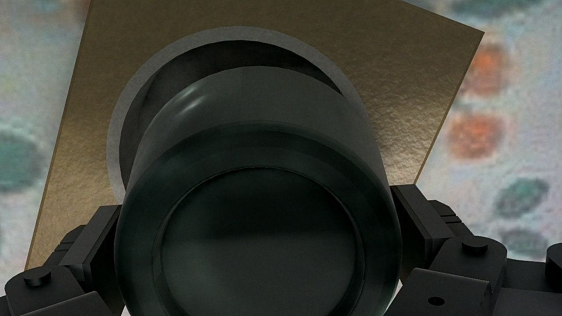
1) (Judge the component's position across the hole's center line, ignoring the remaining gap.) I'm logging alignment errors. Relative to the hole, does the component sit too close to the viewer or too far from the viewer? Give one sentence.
It sits too far from the viewer.
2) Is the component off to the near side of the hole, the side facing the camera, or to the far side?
far
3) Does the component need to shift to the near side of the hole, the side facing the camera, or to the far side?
near
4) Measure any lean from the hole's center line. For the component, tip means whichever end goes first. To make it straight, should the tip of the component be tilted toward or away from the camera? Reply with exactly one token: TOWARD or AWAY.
TOWARD
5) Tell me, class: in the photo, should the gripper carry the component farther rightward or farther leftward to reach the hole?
It should carry it farther leftward.
